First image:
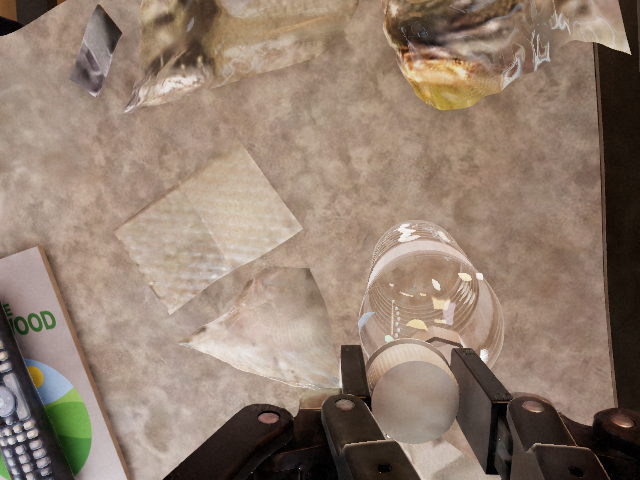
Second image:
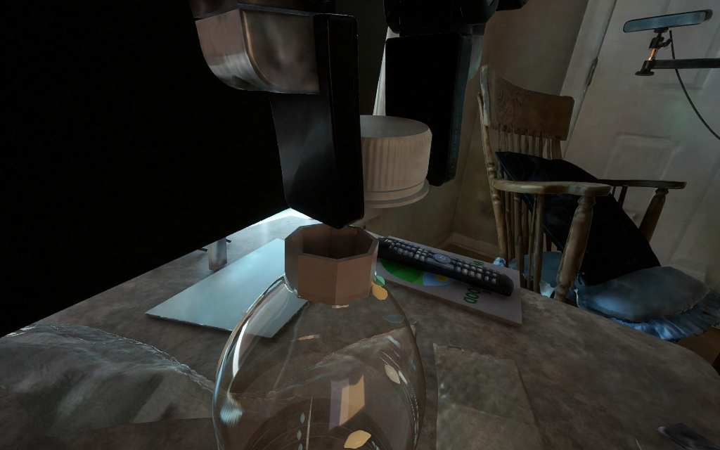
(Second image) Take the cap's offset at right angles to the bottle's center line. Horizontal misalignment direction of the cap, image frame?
right

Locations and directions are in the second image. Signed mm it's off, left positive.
-8.7 mm

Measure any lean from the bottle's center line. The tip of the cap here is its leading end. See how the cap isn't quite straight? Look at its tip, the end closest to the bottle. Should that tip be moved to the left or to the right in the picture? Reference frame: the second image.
Left

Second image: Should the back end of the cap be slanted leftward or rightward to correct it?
It should be slanted rightward.

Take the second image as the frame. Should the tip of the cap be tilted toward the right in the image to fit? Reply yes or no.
no

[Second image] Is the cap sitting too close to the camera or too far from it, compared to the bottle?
Too far

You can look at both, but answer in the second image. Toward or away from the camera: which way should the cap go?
Toward the camera

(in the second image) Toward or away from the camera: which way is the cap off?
Away from the camera

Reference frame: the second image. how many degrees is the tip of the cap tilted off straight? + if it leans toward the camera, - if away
-8°
